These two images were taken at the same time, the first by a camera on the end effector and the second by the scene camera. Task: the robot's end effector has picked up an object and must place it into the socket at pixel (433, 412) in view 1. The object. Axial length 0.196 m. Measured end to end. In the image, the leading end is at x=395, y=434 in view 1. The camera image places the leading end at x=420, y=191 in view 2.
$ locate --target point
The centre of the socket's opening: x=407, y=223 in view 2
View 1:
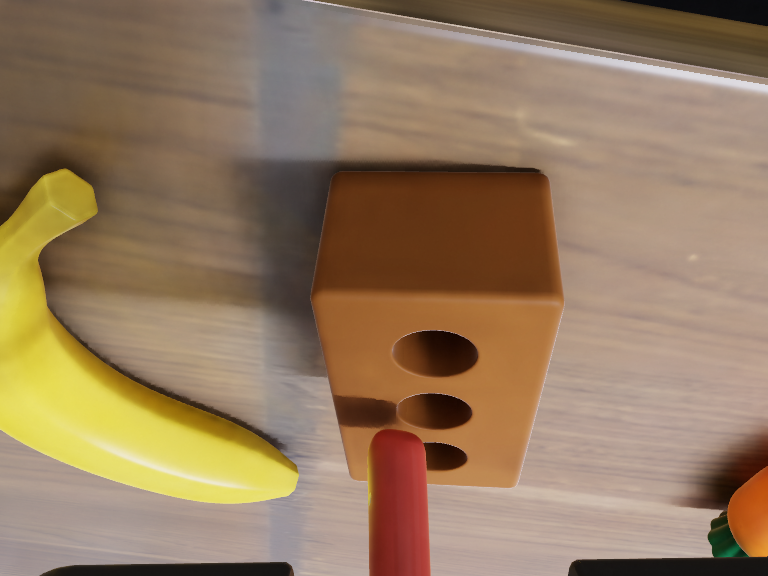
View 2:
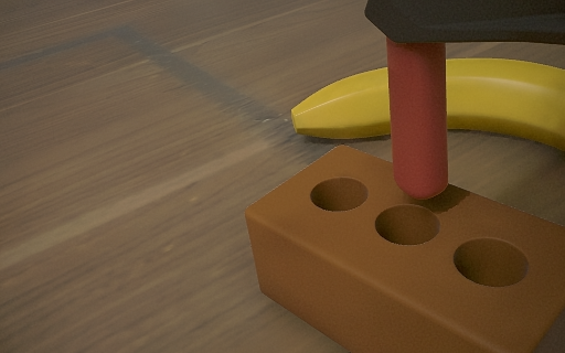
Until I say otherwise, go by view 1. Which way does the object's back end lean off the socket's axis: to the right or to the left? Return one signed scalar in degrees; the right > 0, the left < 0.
0
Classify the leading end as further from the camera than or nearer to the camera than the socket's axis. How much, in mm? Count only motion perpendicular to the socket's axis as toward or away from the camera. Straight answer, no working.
Further, 2.1 mm
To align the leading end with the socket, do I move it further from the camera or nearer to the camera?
Nearer
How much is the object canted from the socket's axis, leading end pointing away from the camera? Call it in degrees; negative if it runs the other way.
1
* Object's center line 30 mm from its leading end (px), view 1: x=389, y=550
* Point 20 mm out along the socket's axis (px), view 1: x=431, y=484
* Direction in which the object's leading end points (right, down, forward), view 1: [0.06, -0.77, 0.64]
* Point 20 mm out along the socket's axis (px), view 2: x=407, y=171
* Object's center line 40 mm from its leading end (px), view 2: x=425, y=77
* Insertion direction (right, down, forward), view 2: [0.12, 0.82, 0.56]
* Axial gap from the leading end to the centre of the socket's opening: 6.1 mm
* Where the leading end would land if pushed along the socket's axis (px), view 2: x=420, y=206
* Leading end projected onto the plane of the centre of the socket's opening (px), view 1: x=397, y=414
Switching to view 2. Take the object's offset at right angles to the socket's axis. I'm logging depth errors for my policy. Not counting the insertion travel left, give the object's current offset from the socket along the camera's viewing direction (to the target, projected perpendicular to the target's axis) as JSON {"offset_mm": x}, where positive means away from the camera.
{"offset_mm": 9.2}
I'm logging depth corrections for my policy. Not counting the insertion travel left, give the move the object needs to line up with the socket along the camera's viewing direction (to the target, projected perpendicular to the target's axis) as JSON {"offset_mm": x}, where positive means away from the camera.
{"offset_mm": -9.2}
